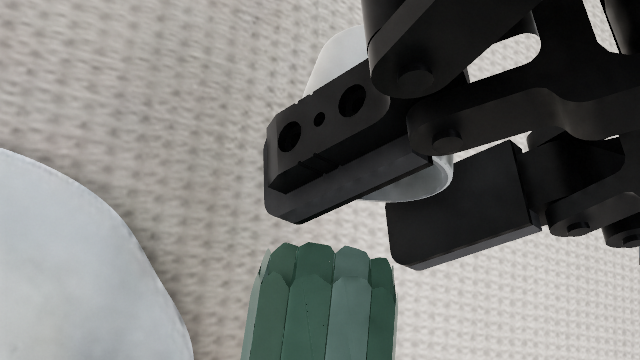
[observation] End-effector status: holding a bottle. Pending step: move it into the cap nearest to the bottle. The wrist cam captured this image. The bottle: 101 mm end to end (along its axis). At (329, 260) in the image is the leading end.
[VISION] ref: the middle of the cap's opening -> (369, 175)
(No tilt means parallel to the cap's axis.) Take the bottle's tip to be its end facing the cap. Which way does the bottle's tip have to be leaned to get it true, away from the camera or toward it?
Toward
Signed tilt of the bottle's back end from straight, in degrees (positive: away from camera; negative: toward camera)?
-2°
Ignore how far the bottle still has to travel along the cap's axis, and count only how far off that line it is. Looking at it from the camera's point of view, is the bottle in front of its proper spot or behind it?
behind
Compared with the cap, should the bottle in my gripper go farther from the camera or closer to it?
It should go closer to the camera.
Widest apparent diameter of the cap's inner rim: 145 px
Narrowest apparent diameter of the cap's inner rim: 54 px
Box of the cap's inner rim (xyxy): [298, 145, 443, 199]
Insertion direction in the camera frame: [0.11, -0.93, 0.36]
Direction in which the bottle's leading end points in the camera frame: [0.11, -0.92, 0.38]
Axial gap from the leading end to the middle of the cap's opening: 21 mm
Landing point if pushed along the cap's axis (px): (338, 175)
